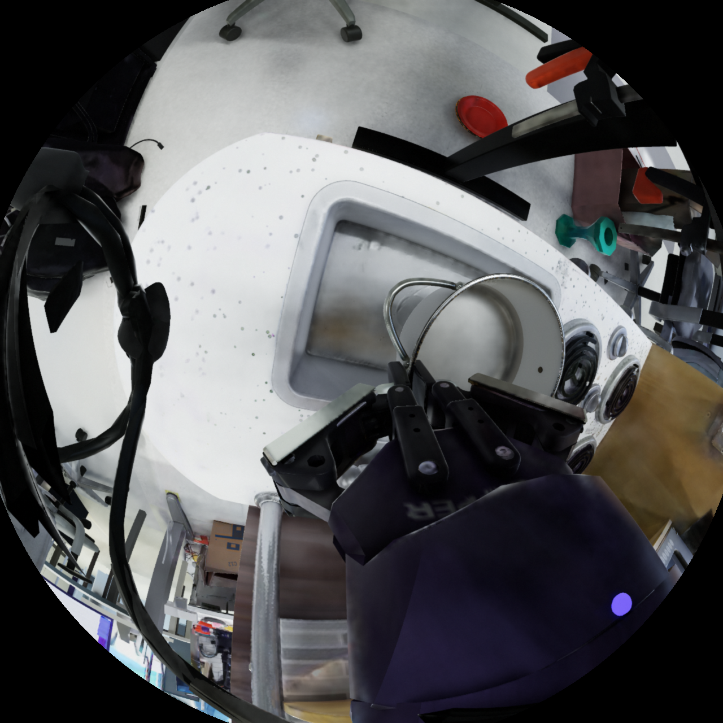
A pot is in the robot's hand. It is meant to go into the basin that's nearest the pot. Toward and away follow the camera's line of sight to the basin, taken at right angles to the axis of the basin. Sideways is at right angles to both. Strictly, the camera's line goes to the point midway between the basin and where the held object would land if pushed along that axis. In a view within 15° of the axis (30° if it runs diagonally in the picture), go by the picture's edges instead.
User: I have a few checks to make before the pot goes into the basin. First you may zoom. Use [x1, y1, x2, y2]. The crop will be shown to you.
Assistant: [150, 60, 600, 510]
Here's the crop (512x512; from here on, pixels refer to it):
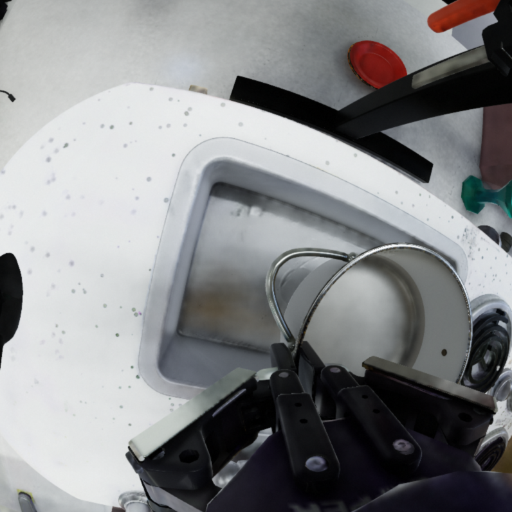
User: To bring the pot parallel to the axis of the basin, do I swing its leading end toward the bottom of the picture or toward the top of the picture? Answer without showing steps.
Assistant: up
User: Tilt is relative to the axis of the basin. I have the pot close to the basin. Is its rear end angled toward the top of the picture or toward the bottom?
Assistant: Top
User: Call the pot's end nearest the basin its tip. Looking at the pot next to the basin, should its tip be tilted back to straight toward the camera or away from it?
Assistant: Its tip should be tilted back toward the camera.
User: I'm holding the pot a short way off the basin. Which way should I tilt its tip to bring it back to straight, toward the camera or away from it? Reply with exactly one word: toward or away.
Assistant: toward
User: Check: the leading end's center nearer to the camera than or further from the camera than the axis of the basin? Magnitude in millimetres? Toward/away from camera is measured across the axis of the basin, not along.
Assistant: further, 20.2 mm
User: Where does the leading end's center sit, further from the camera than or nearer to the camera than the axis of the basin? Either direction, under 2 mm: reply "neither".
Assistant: further
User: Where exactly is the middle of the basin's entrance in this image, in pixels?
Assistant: (330, 314)
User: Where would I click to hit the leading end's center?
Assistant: (352, 331)
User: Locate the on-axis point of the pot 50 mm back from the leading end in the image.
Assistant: (389, 352)
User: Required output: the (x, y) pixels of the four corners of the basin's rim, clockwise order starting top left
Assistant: (207, 152), (462, 265), (390, 415), (153, 379)
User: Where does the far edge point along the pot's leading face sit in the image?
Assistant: (391, 366)
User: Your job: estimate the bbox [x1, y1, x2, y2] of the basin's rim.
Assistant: [153, 152, 462, 415]
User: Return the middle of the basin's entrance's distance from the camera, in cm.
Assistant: 22.4 cm
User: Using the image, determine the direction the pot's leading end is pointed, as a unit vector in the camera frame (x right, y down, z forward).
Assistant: [-0.12, -0.29, 0.95]
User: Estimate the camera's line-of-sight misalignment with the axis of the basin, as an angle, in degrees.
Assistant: 32 deg
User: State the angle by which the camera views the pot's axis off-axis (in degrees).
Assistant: 32 deg
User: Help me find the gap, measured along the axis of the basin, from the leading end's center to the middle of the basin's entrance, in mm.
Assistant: 7.7 mm
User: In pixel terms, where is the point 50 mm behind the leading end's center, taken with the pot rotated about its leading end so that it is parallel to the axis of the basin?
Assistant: (387, 364)
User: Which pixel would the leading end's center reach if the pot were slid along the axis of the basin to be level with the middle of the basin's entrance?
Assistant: (348, 327)
